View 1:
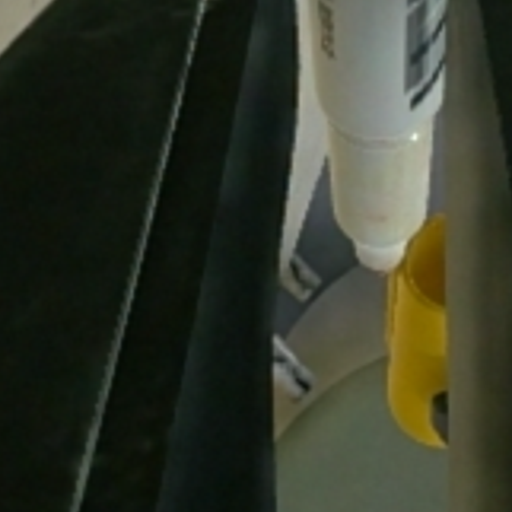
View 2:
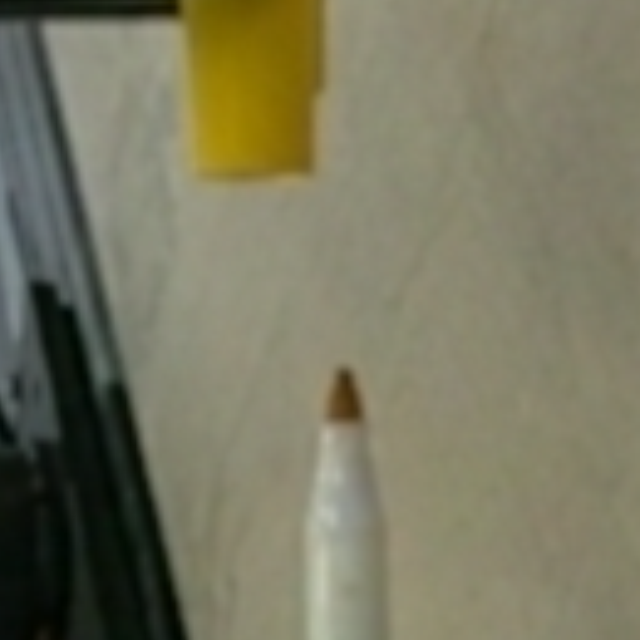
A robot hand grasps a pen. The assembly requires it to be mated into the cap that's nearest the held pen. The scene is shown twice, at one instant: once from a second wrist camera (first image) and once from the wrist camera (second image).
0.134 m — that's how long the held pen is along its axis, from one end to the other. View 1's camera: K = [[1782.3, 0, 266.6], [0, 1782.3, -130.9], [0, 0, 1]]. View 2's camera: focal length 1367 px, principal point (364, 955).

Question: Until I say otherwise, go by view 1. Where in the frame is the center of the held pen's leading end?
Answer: (380, 269)
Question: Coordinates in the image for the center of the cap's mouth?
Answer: (455, 263)
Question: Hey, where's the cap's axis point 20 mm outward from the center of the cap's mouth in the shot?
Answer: (465, 178)
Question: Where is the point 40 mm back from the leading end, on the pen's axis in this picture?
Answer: (378, 39)
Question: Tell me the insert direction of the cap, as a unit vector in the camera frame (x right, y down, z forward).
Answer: [0.04, 0.56, 0.82]
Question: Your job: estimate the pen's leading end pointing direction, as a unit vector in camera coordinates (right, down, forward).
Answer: [0.05, 0.60, 0.80]
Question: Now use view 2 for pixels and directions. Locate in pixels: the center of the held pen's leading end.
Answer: (343, 366)
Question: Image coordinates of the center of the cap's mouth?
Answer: (255, 177)
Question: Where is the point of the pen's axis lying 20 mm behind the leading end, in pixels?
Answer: (349, 592)
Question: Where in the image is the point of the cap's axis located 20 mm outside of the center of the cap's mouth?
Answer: (265, 420)
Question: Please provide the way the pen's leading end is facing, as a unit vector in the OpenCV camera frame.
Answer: [-0.02, -0.87, -0.50]
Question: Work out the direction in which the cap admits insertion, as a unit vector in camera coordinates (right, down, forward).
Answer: [-0.01, -0.89, -0.46]
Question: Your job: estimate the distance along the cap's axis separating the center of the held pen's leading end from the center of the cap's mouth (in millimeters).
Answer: 14.8 mm
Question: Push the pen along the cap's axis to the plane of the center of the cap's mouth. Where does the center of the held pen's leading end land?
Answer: (341, 173)
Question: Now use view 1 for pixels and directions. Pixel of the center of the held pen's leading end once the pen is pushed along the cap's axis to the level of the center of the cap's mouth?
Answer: (378, 327)
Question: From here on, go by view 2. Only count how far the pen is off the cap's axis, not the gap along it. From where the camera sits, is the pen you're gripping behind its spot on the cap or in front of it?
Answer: In front
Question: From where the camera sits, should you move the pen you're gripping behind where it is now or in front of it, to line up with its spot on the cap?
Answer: Behind
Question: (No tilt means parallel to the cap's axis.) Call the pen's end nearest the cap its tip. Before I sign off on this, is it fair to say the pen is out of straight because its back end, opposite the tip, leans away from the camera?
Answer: Yes
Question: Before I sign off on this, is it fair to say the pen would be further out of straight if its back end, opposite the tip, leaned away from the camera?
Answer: Yes
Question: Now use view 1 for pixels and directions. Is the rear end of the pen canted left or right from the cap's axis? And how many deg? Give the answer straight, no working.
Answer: Left, 1°
